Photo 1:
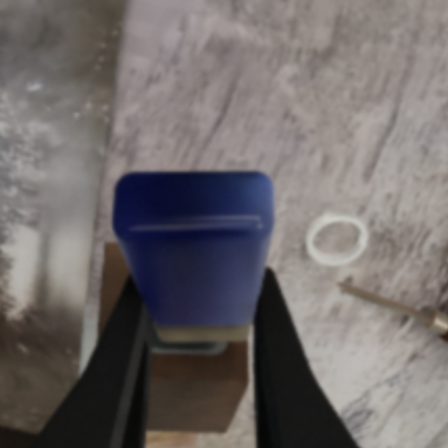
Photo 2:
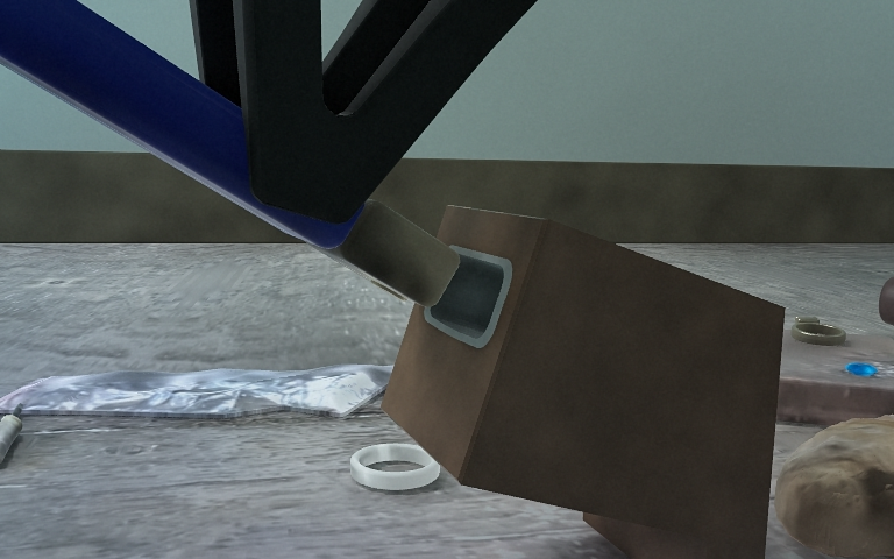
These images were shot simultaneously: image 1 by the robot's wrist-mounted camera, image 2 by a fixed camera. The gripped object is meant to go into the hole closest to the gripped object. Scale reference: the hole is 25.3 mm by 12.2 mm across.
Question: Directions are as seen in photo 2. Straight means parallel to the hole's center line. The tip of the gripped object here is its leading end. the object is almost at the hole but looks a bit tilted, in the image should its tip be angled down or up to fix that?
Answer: its tip should be angled up.
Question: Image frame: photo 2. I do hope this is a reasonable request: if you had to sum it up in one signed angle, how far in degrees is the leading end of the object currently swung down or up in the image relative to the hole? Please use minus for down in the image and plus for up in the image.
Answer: -12.4°
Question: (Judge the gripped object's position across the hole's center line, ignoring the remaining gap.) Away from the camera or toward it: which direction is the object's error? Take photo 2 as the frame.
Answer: Away from the camera.
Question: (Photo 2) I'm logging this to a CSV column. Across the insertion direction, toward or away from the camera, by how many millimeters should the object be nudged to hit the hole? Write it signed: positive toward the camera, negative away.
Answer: 8.5
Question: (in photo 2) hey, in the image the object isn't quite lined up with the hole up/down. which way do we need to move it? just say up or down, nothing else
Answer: down
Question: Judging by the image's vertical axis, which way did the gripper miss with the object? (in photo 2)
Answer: Up
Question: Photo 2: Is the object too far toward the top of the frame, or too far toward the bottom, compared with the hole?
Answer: Too far toward the top
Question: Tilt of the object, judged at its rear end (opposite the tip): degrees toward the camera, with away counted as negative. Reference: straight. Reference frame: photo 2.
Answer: 6.3°
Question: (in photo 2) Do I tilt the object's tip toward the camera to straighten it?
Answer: Yes.
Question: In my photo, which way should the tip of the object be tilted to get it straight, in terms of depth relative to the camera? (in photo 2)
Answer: Toward the camera
